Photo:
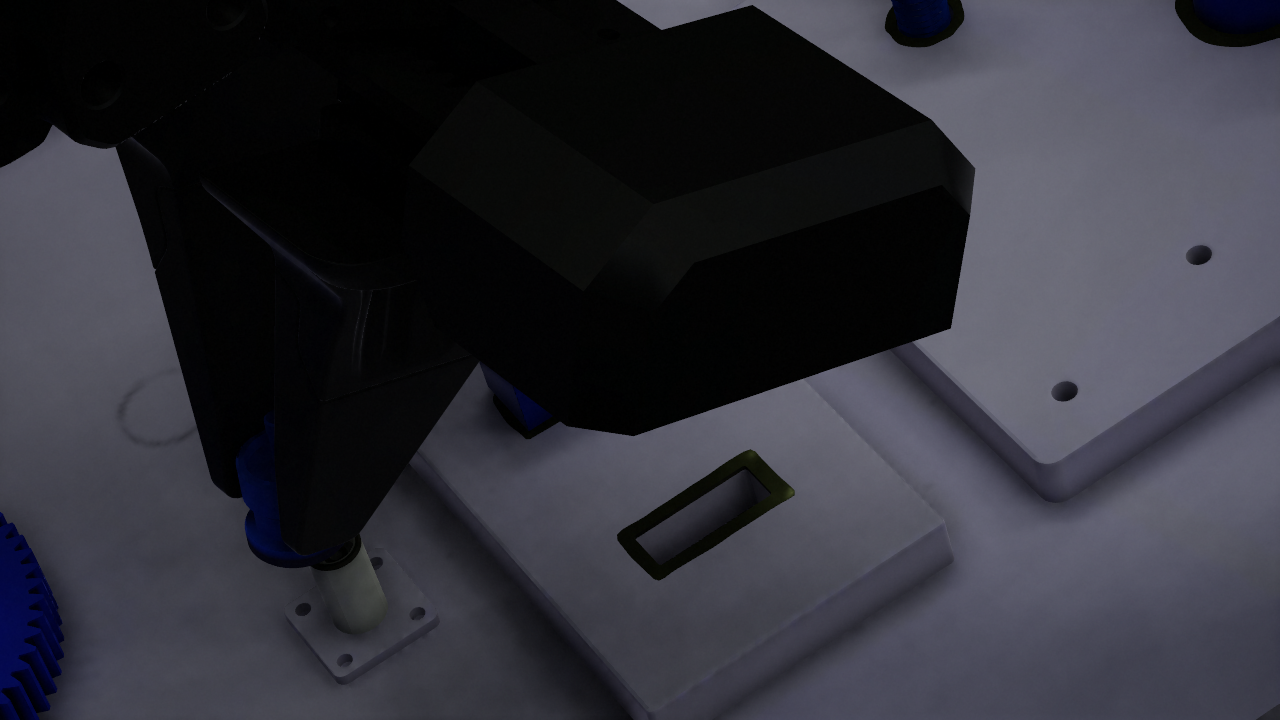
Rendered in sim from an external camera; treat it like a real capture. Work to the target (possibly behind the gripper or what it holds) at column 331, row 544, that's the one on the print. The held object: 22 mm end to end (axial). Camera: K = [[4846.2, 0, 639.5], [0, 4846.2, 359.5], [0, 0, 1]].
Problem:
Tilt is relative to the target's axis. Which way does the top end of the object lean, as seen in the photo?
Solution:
Right

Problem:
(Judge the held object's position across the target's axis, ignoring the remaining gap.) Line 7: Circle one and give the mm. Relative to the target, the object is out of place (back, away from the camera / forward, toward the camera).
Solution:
Forward, toward the camera, 0.8 mm

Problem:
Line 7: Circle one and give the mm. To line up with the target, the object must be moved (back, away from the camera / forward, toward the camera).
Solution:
Back, away from the camera, 0.8 mm

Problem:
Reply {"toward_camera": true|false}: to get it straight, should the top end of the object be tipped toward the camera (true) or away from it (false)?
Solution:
{"toward_camera": true}

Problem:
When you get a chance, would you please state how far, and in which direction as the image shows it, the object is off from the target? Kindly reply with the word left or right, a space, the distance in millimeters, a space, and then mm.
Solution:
left 3.7 mm
